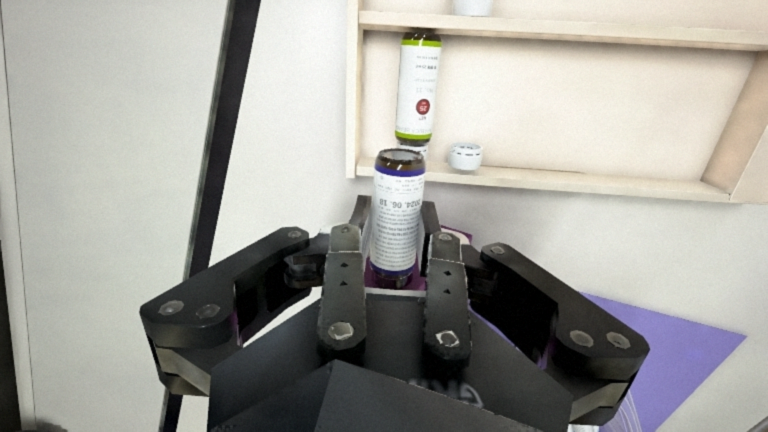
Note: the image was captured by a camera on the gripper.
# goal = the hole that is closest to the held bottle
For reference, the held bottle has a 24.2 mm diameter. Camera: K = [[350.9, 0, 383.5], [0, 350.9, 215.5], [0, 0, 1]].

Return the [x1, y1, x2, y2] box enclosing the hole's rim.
[369, 263, 413, 288]
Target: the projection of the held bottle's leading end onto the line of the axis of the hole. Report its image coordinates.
(391, 269)
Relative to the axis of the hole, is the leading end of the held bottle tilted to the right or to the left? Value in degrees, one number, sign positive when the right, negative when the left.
-1
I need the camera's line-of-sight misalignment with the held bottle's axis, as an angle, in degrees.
54
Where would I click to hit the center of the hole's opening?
(391, 275)
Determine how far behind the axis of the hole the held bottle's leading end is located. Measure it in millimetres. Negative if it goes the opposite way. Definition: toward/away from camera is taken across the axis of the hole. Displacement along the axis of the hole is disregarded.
-8.9
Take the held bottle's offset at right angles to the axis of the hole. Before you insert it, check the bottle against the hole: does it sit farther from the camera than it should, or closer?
Closer
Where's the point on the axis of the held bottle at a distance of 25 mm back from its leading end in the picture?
(393, 239)
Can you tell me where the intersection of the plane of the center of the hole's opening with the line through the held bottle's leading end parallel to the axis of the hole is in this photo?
(390, 284)
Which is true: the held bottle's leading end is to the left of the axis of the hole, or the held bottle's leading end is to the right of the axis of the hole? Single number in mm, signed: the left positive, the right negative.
0.4
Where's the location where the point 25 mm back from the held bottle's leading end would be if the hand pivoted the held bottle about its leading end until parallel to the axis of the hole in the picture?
(393, 238)
